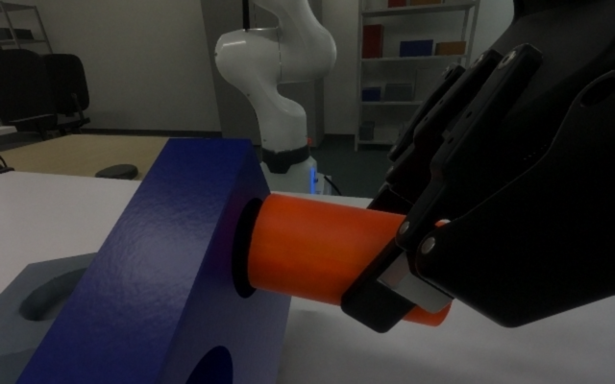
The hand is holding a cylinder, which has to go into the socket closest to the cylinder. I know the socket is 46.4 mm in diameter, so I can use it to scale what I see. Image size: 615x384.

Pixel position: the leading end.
(264, 239)

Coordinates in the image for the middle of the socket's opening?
(253, 246)

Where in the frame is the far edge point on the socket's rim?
(268, 247)

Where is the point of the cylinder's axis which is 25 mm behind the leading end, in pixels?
(315, 248)

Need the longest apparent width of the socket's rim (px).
101

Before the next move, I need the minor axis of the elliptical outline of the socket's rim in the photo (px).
36

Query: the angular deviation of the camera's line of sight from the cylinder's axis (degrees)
76

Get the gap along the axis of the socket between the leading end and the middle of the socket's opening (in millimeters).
4

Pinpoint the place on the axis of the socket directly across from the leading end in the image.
(261, 247)

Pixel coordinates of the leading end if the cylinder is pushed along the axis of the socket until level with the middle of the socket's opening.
(256, 238)

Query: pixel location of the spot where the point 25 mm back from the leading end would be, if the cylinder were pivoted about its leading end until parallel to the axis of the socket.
(315, 243)

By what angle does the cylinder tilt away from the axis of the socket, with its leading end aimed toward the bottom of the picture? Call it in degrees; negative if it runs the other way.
-6

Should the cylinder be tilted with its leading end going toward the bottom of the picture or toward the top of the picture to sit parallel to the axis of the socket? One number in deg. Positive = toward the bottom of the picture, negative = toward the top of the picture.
6

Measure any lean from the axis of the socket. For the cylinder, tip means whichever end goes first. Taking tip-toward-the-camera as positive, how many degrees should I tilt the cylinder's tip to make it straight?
-4 degrees

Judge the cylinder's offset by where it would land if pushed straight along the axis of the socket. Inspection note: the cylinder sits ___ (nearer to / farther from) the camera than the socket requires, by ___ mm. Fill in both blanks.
Farther from, 3 mm

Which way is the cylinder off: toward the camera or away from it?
Away from the camera, 3 mm.
